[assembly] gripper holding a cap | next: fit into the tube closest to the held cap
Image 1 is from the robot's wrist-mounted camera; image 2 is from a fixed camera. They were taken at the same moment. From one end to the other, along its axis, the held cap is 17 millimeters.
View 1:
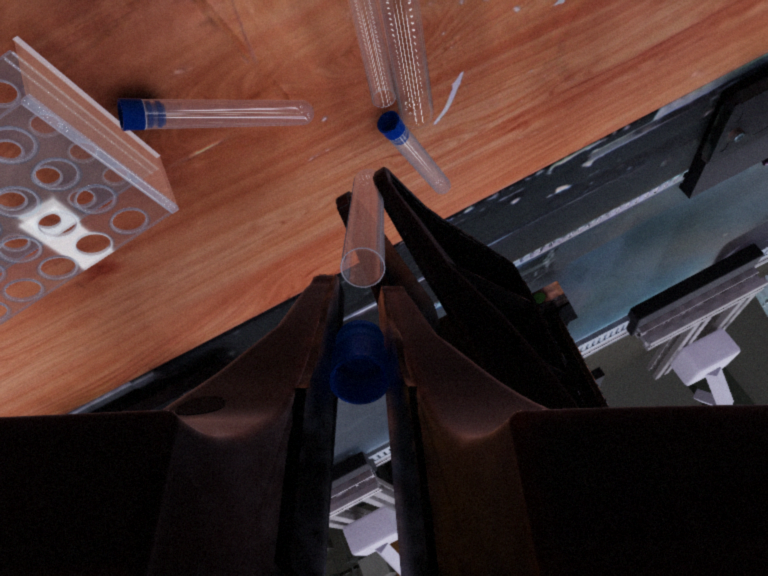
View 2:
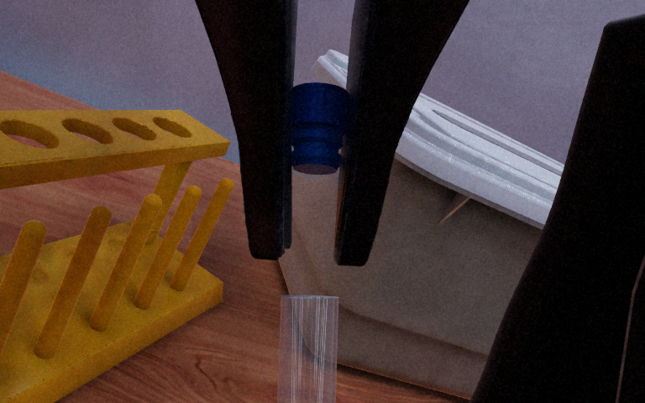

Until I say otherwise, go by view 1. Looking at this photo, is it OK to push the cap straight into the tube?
No. Move the cap 5 mm toward the camera. Then push it straight in.
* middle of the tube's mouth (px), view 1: (362, 268)
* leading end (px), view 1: (360, 336)
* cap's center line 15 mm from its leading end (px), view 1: (359, 375)
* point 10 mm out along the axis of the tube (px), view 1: (361, 285)
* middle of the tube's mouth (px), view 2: (309, 296)
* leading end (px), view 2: (315, 169)
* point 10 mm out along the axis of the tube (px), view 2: (311, 248)
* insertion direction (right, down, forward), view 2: [-0.03, 0.98, -0.19]
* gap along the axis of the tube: 26 mm
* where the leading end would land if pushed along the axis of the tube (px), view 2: (311, 295)
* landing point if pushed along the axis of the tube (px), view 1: (363, 284)
